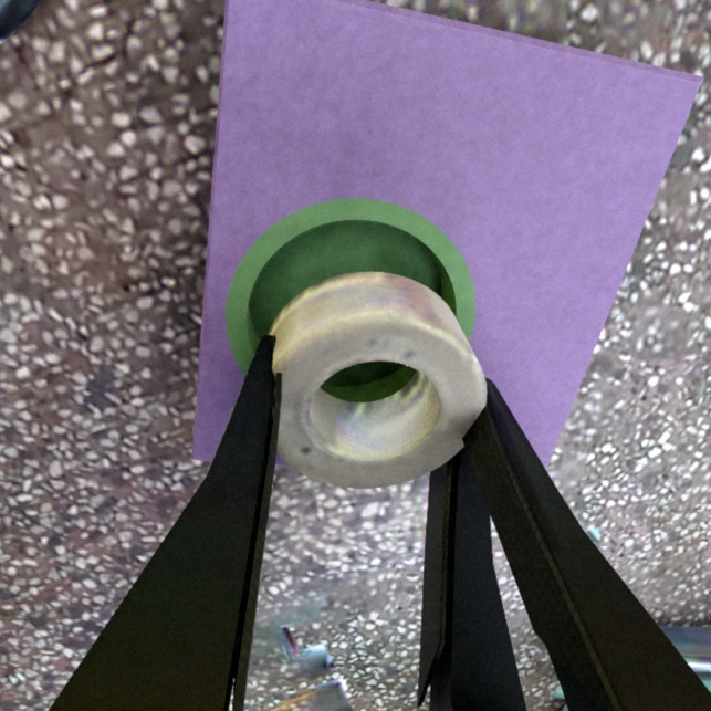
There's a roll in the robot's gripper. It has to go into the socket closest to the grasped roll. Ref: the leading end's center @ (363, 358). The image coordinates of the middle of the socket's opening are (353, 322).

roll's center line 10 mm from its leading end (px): (369, 387)
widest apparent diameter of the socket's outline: 210 px
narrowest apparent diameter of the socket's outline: 189 px
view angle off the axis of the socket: 25.6 degrees
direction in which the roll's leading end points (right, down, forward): [-0.09, -0.53, 0.84]
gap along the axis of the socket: 3 mm
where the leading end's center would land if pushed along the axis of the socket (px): (361, 351)
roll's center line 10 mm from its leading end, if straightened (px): (371, 382)

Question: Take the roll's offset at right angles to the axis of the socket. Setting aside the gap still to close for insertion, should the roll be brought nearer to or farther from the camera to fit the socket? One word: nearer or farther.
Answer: nearer

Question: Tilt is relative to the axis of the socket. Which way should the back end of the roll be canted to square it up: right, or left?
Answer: It should be canted right.

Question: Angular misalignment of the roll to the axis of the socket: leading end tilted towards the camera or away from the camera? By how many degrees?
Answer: 6.7 degrees towards

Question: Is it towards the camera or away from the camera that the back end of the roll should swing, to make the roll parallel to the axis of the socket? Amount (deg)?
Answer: 6.7 degrees towards
